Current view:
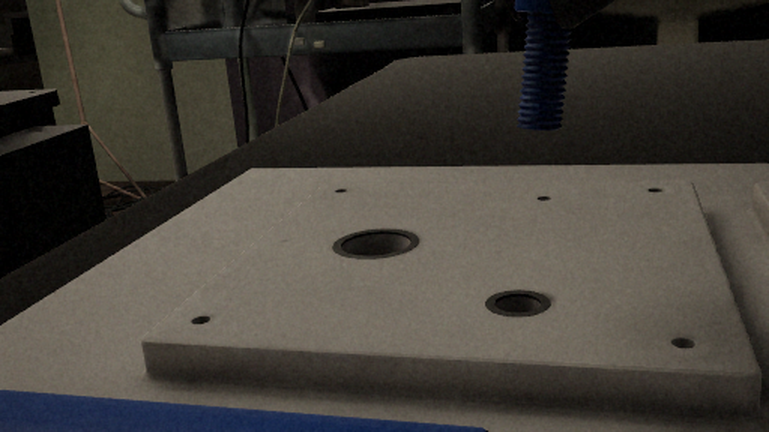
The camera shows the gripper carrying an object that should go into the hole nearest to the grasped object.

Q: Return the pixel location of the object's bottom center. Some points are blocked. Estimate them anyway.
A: (538, 127)
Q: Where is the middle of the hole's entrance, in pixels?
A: (517, 303)
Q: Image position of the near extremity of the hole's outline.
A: (517, 312)
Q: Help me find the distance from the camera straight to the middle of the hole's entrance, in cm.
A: 15.6 cm
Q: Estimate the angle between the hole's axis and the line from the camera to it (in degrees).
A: 65.5
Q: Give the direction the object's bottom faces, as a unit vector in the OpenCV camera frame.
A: [-0.05, 0.97, 0.25]
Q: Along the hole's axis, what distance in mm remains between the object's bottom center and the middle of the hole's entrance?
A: 34.0 mm
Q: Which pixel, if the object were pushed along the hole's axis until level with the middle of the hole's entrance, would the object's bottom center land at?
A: (542, 298)
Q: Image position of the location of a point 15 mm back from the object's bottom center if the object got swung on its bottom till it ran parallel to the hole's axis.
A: (537, 43)
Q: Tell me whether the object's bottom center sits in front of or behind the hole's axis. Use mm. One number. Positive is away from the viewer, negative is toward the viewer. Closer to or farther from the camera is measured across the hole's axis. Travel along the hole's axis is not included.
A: 2.0
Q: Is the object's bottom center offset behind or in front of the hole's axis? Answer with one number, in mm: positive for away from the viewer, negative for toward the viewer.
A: 2.0
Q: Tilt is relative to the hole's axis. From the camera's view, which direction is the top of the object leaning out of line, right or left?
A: Right
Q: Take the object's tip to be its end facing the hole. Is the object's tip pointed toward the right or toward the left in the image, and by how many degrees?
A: Toward the left, 6.9°
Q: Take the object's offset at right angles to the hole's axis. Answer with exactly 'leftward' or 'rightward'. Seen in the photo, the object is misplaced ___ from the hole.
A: rightward
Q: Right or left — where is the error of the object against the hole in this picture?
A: Right
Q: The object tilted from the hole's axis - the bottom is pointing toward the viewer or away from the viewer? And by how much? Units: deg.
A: 4.4 deg toward
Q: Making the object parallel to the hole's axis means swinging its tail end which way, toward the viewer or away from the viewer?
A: Toward
